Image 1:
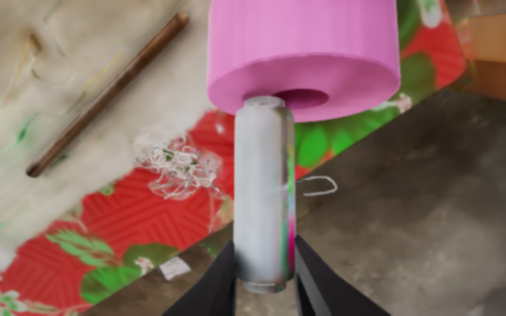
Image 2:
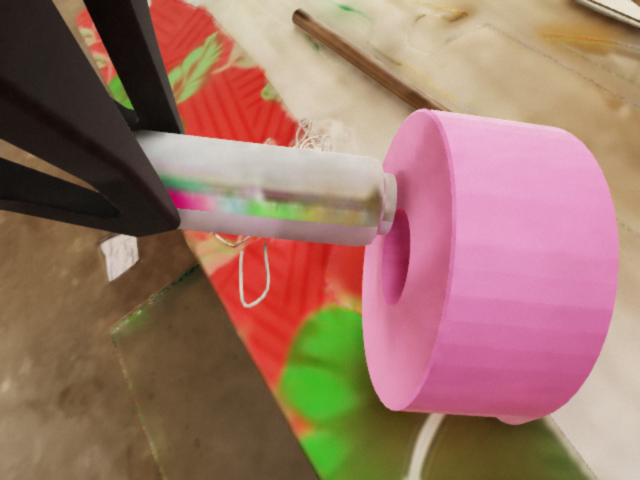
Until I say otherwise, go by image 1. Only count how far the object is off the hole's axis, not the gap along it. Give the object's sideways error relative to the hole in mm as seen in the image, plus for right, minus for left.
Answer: -14.7 mm
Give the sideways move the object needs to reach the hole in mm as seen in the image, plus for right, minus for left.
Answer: +14.7 mm
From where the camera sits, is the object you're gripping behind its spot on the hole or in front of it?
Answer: In front
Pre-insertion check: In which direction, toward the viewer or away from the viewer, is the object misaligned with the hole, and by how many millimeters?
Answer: Toward the viewer, 4.5 mm
